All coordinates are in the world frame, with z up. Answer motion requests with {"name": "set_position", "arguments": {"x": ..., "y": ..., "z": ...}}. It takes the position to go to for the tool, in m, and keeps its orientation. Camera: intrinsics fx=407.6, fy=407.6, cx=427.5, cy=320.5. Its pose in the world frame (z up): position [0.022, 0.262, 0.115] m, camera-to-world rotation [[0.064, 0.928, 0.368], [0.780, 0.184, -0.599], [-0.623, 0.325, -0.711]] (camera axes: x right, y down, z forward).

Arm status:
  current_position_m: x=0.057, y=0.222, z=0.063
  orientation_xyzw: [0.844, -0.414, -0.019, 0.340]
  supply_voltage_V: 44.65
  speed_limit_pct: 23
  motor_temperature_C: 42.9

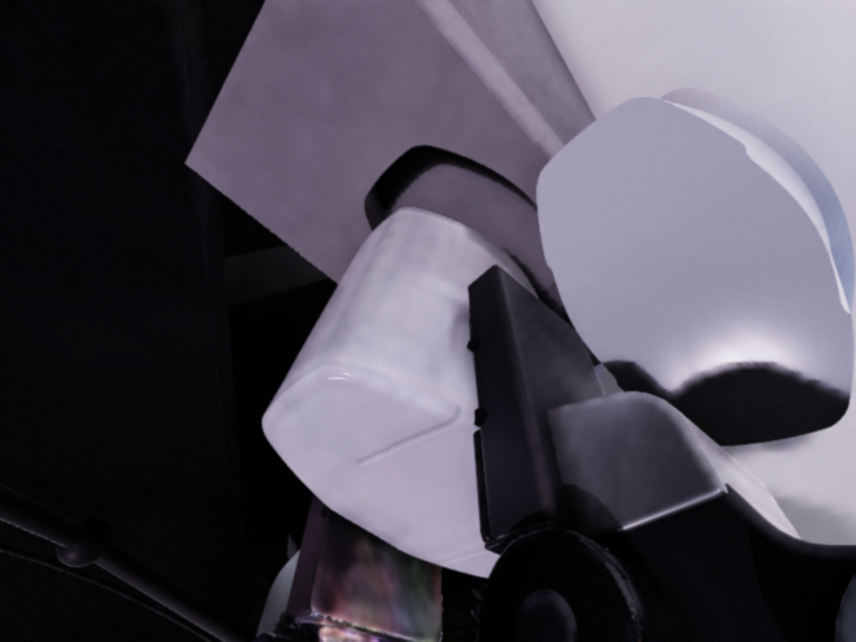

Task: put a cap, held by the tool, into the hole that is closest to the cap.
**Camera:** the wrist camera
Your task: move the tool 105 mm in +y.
{"name": "set_position", "arguments": {"x": 0.057, "y": 0.327, "z": 0.063}}

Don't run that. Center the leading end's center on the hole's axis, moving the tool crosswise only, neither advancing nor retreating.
{"name": "set_position", "arguments": {"x": 0.053, "y": 0.224, "z": 0.063}}
